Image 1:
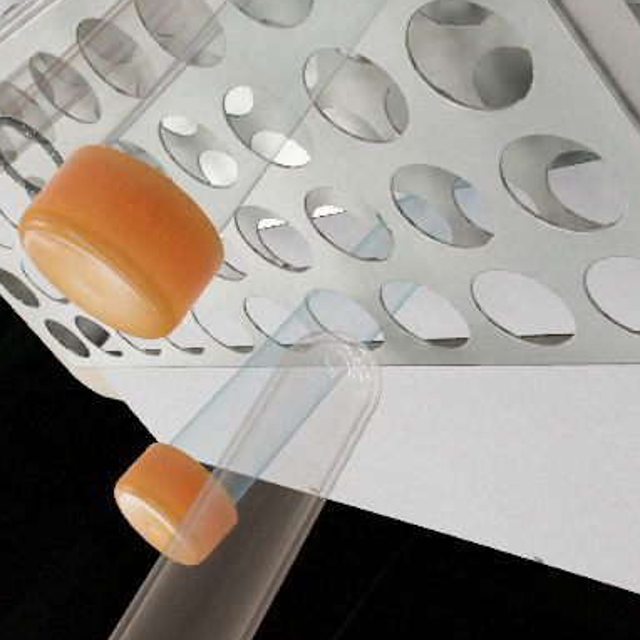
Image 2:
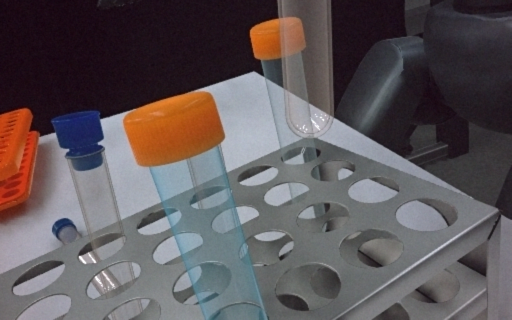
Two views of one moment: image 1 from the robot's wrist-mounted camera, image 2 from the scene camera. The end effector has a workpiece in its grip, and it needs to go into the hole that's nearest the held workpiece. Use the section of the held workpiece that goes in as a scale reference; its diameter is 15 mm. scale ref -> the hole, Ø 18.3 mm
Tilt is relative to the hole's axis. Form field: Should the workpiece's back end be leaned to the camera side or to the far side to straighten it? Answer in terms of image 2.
The back end should be leaned 5° to the camera side.
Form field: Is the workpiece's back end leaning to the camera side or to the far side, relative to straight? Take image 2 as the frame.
The back end leans 5° to the far side.
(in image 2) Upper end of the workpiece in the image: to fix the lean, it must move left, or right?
left
